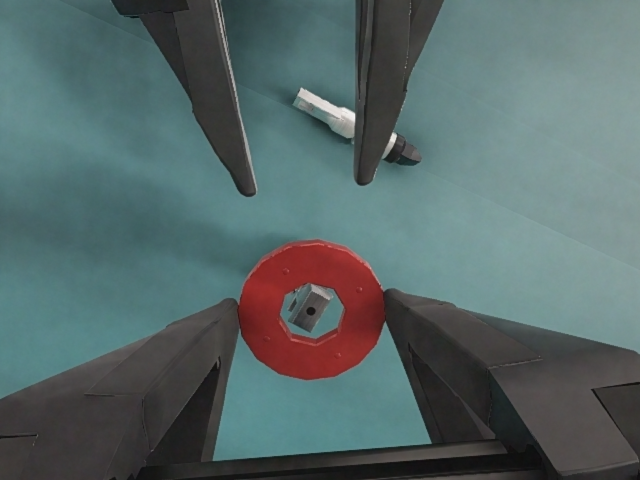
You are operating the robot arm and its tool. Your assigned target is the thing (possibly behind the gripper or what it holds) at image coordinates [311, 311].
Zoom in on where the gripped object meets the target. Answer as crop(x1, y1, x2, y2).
crop(210, 200, 410, 400)
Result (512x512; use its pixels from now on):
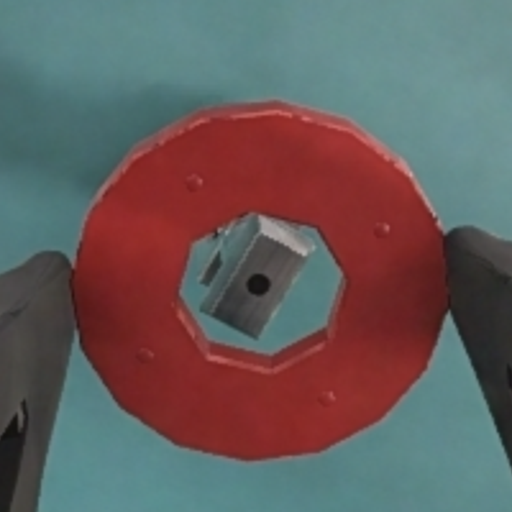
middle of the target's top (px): [258, 284]
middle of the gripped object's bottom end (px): [260, 277]
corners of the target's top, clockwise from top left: [259, 227], [311, 256], [257, 341], [205, 313]
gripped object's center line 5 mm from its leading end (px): [261, 294]
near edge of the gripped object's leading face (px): [228, 100]
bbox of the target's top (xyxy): [205, 227, 311, 341]
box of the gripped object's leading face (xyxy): [76, 101, 442, 439]
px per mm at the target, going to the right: 7.9
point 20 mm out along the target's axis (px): [270, 349]
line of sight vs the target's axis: 21.9°
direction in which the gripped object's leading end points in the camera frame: [-0.05, -0.28, 0.96]
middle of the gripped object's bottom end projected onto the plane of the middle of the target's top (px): [253, 241]
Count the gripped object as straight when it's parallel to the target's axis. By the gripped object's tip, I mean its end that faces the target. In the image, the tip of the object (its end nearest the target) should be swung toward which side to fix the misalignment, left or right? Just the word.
left
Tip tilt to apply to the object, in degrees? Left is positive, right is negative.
+2.2°
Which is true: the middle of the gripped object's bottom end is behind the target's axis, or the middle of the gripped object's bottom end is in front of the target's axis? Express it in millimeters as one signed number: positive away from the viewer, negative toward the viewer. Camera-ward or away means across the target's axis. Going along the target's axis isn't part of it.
-6
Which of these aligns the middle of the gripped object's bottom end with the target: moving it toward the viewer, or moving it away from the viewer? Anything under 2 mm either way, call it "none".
away
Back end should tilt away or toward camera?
toward
